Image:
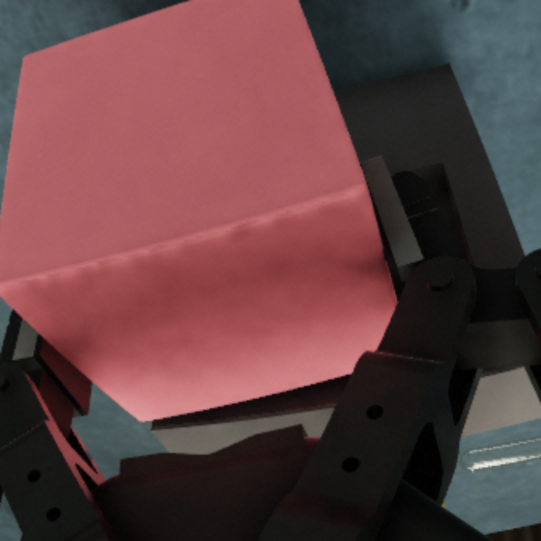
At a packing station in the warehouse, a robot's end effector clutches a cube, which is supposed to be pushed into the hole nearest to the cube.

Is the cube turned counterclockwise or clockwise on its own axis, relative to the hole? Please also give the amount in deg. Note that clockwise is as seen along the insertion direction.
6.4° counterclockwise

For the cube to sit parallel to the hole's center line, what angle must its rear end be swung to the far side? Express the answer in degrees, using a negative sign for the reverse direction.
11.1

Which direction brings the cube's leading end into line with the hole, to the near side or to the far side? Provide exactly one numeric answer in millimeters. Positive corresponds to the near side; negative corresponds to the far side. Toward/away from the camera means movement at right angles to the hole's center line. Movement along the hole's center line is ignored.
-3

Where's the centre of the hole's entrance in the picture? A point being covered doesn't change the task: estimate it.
(345,263)

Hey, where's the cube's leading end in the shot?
(251,283)

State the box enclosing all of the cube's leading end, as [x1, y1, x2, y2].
[130, 158, 408, 423]

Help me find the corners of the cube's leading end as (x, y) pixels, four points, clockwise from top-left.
(130,220), (346,158), (408,359), (139,423)

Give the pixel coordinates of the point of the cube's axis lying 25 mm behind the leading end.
(225,234)

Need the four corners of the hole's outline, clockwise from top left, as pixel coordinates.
(233,208), (443,160), (492,331), (221,382)

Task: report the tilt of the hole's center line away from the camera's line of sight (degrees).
43.7

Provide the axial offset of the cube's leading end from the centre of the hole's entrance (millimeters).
9

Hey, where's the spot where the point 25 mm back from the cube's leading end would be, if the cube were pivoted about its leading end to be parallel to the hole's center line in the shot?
(223,220)

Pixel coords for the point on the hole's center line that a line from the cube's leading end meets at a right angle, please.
(338,241)

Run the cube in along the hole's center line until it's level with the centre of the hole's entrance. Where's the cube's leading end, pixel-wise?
(261,304)

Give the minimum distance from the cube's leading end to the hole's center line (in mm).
27
